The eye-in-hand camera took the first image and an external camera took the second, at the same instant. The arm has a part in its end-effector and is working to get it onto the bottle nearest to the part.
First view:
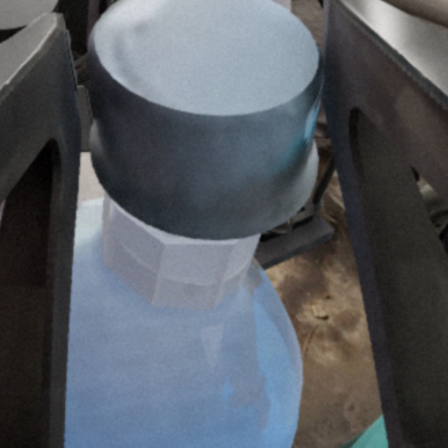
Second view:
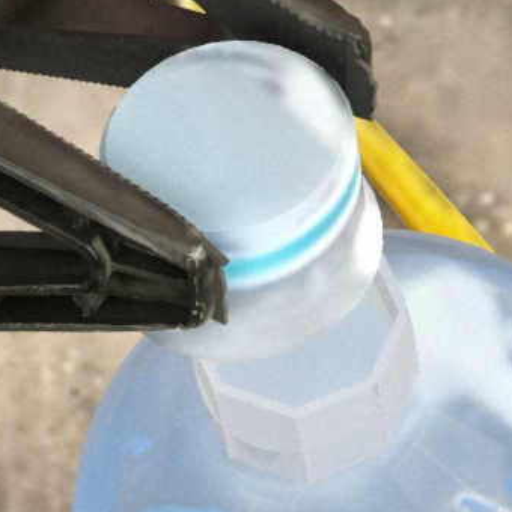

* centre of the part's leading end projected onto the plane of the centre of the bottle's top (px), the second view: [253, 294]

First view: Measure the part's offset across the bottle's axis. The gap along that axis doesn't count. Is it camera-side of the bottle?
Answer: Yes.

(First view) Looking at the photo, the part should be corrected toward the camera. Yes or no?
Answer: No
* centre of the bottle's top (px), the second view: [294, 316]
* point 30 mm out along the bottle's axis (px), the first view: [227, 32]

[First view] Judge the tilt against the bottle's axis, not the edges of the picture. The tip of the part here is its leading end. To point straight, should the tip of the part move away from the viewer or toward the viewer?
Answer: toward

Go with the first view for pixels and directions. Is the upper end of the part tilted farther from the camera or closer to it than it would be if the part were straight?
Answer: closer
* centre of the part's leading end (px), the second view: [244, 248]
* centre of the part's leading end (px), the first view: [203, 151]
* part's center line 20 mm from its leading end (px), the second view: [226, 151]

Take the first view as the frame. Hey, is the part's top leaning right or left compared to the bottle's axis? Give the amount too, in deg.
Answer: left, 5°

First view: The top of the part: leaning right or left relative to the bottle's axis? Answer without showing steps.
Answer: left
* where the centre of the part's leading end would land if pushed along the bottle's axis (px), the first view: [189, 208]
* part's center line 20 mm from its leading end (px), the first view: [215, 44]
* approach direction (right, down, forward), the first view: [-0.20, 0.82, 0.53]
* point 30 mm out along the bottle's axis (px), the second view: [274, 204]
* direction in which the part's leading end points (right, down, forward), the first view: [-0.09, 0.79, 0.61]
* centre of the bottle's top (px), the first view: [190, 182]
